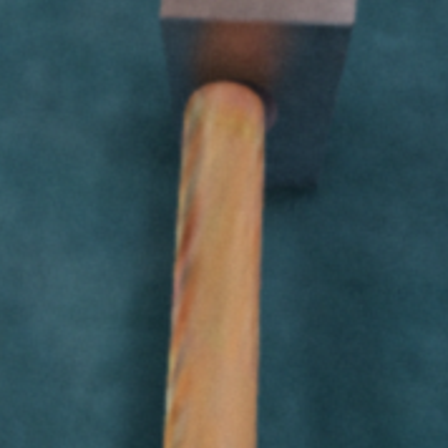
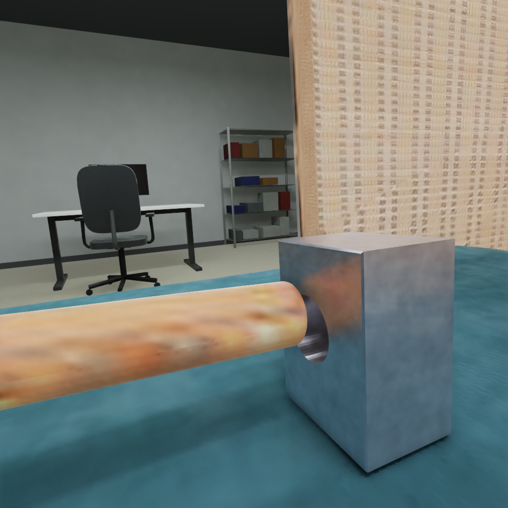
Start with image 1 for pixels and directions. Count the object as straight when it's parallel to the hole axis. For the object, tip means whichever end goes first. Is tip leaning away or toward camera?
away

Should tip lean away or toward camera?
toward

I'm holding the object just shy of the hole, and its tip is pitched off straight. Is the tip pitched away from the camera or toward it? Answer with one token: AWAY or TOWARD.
AWAY

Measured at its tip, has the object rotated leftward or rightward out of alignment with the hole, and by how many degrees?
Leftward, 3°

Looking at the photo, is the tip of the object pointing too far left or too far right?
It's pointing too far left.

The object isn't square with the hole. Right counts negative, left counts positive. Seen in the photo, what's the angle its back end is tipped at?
-3°

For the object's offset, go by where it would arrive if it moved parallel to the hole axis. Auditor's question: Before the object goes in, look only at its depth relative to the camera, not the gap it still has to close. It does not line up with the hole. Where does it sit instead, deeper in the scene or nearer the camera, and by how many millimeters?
Nearer the camera, 6.6 mm

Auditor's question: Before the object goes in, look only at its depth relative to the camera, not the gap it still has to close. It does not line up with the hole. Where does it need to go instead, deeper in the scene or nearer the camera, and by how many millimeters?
Deeper in the scene, 6.6 mm

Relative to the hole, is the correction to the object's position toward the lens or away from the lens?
Away from the lens

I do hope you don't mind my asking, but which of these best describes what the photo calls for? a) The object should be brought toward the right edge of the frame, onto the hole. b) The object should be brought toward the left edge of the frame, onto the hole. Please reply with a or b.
a

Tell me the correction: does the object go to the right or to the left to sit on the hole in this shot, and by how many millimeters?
To the right, 4.0 millimeters

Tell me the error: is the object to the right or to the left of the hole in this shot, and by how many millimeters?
To the left, 4.0 millimeters
